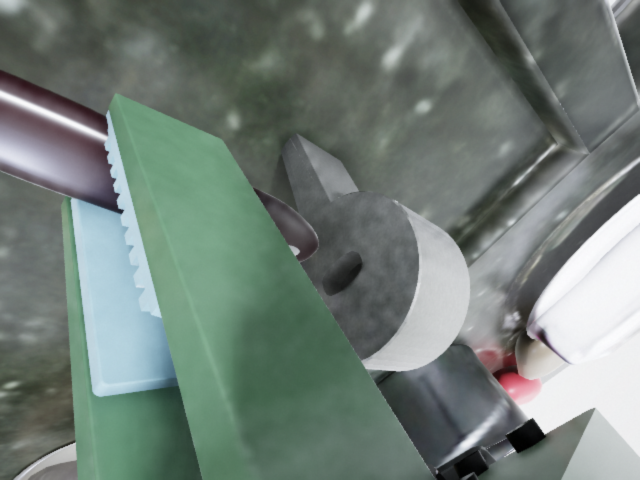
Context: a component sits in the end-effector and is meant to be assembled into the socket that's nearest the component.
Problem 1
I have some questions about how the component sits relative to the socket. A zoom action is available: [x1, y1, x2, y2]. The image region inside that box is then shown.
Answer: [260, 200, 410, 350]
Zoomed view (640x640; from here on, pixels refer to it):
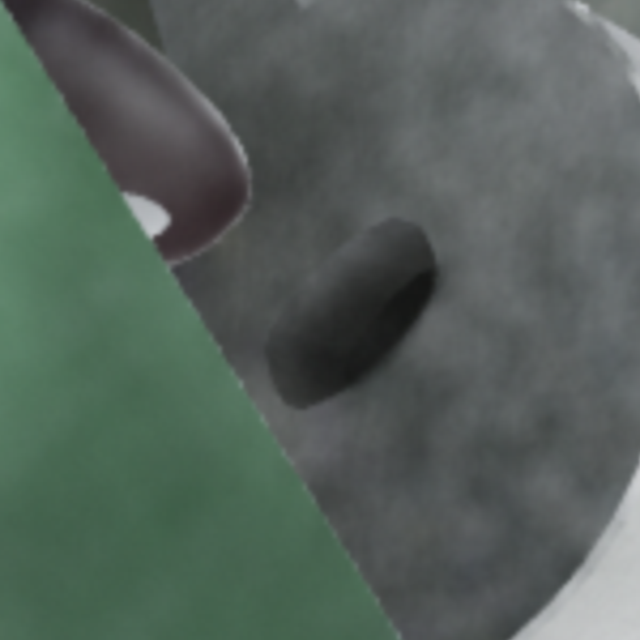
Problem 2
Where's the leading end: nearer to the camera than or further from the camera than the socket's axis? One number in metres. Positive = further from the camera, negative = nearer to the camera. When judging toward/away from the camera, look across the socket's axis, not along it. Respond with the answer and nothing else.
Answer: -0.005
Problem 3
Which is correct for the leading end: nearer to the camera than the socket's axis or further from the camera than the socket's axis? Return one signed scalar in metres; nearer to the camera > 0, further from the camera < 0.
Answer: 0.005
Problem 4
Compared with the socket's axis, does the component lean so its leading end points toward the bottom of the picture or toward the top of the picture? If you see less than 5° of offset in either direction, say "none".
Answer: none
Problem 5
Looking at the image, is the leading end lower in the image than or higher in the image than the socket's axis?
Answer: higher
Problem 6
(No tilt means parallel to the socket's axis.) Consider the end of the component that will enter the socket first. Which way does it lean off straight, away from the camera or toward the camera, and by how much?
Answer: Toward the camera, 4.5°
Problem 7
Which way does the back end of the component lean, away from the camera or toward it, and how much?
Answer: Away from the camera, 4.5 degrees.
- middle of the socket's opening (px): (348, 313)
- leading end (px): (222, 214)
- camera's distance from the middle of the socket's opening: 12.6 cm
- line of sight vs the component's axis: 54.1°
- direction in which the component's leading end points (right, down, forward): [0.74, 0.32, 0.59]
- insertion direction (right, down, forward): [0.70, 0.28, 0.66]
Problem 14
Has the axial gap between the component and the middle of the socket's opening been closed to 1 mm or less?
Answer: no
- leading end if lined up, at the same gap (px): (165, 253)
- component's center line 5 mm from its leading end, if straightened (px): (169, 194)
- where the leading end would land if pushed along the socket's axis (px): (404, 279)
